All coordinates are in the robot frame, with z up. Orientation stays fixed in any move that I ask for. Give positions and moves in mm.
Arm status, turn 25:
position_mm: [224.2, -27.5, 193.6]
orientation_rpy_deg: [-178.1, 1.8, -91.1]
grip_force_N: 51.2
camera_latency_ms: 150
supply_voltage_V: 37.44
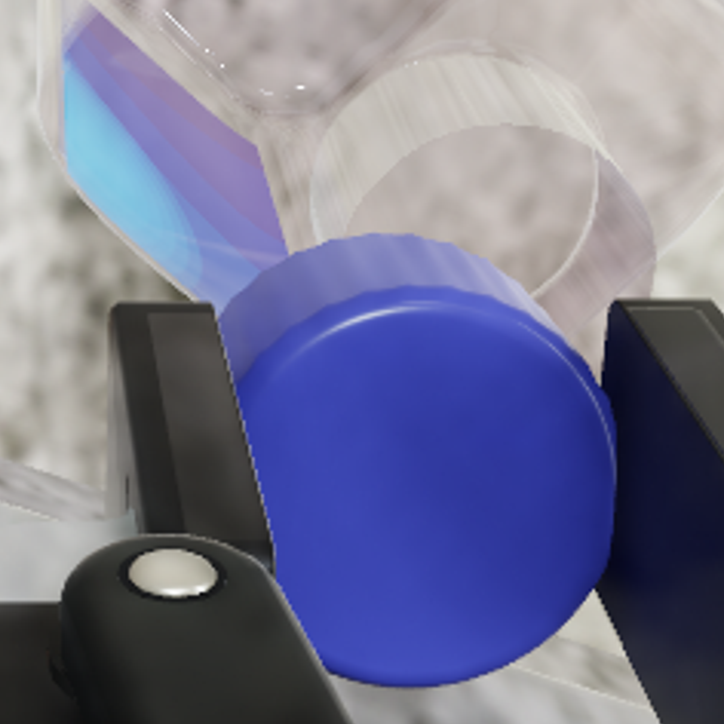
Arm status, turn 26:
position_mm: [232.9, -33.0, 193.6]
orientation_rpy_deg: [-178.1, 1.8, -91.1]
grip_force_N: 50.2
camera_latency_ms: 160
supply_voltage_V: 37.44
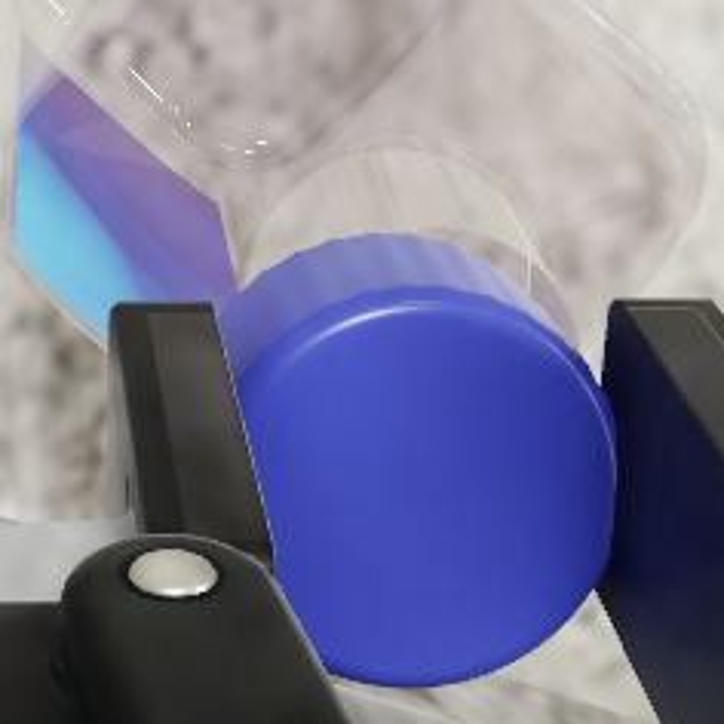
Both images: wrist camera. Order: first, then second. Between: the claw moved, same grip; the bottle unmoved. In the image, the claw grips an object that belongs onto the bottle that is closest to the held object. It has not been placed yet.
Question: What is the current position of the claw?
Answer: [232.9, -33.0, 193.6]

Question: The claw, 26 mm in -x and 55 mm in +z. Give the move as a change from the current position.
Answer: [-26.0, 0.0, 55.0]
